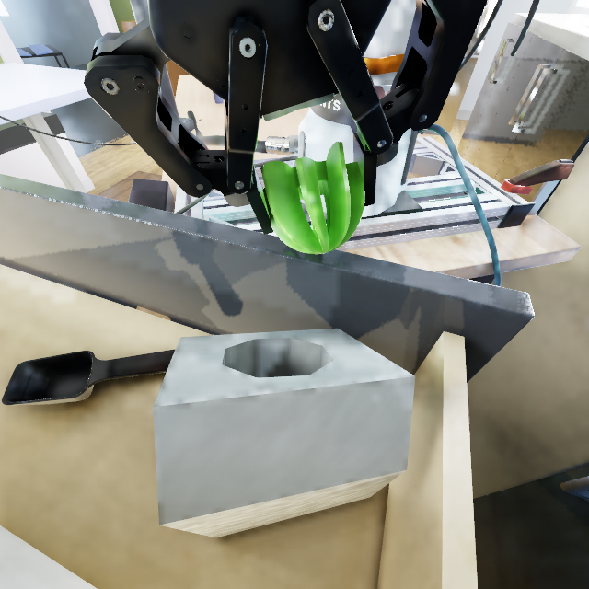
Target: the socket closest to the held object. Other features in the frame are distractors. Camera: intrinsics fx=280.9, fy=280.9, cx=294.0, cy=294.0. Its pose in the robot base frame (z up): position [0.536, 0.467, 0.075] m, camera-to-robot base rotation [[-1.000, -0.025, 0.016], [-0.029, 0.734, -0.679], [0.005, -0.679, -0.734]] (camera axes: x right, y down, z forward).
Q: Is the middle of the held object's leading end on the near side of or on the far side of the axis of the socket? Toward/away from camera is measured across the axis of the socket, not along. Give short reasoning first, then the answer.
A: Leading end at [324, 253], socket at [277, 354]
Gap along the axis ≈ 54.4 mm
Pushed straight in, it lands at [321, 341]
Its miss has a component of 14.1 px to the far side
Scale that way ≈ 0.57 px/mm
Offset = 14.1 / 0.57 = 24.7 mm
So: far side
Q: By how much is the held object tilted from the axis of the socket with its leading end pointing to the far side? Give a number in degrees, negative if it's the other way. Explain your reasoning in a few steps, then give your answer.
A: If it were straight, the held object would be seen about 90° from end-on
It's seen about 95° from end-on
Its back end leans 95 - 90 = 5° to the far side, so its leading end points to the near side
So: -5
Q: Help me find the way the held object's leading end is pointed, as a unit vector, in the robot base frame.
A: [-0.23, 0.69, -0.69]
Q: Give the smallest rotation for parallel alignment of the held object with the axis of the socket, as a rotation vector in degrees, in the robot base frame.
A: [-6, -10, -8]
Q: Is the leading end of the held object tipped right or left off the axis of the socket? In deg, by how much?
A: right, 13°
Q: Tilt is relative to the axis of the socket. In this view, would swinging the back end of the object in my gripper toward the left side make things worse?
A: Yes
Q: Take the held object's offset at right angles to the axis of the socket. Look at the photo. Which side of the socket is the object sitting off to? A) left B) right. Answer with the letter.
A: B
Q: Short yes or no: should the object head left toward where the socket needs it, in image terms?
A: Yes
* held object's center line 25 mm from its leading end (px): [315, 211]
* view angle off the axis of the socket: 70°
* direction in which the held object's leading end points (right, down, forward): [0.21, 0.98, 0.04]
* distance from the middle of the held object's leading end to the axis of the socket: 35.2 mm
